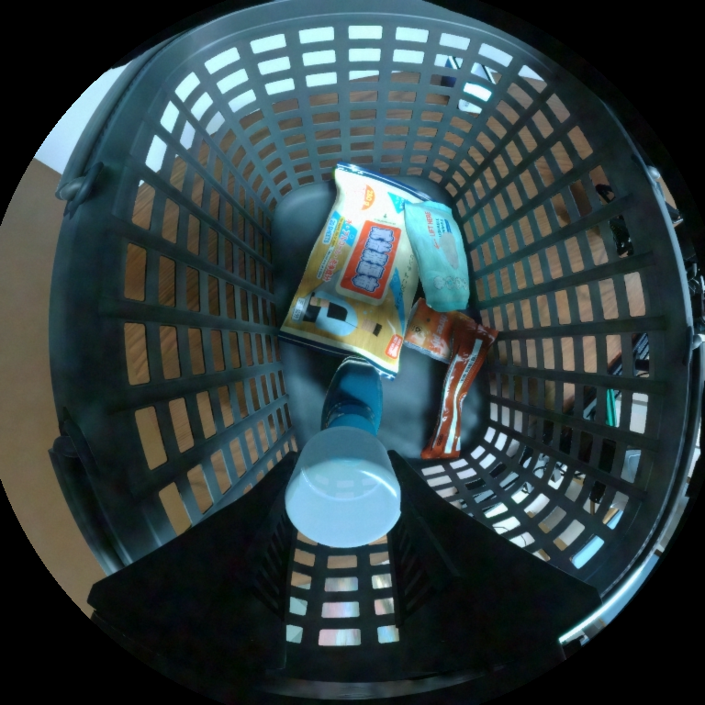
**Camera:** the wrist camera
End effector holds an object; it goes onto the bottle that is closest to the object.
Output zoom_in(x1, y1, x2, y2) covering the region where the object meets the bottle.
zoom_in(260, 370, 440, 550)
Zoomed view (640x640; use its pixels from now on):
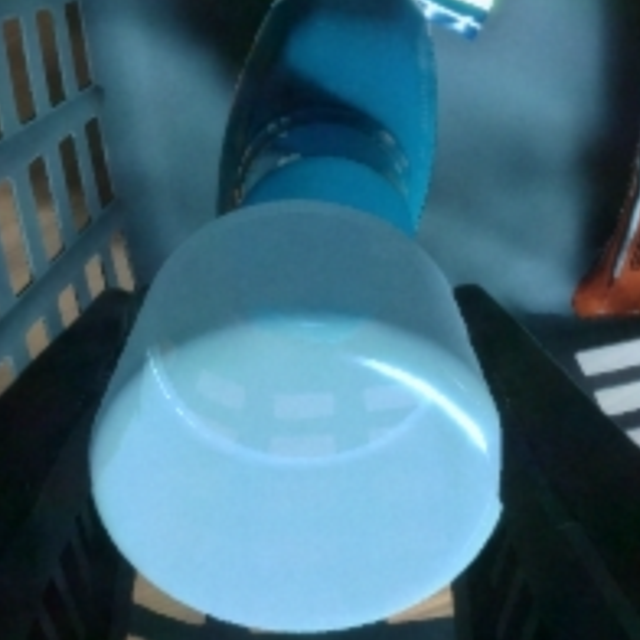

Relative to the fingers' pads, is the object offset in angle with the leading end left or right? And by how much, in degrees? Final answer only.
right, 1°

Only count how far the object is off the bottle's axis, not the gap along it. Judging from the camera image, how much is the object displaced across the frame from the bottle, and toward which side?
2.4 mm toward the left

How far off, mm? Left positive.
2.4 mm

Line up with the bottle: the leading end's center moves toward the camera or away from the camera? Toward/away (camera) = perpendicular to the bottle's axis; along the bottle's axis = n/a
away

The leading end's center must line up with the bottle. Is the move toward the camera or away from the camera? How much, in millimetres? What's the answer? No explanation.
away, 1.8 mm

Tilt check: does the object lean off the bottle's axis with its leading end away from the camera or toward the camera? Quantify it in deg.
toward, 2°

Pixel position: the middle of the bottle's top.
x=324, y=245

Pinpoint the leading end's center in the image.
x=300, y=343

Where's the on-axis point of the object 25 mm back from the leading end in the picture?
x=298, y=486

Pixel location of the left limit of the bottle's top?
x=231, y=241

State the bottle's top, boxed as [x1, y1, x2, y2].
[233, 158, 414, 326]

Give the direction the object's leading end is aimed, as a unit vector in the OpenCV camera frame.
[-0.02, -0.05, 1.00]

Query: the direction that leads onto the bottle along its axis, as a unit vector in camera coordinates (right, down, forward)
[0.00, -0.02, 1.00]

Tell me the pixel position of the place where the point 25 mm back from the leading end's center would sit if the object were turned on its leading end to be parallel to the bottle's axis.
x=292, y=477

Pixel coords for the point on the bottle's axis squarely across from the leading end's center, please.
x=323, y=359

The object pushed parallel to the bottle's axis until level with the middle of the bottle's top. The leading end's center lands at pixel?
x=307, y=232
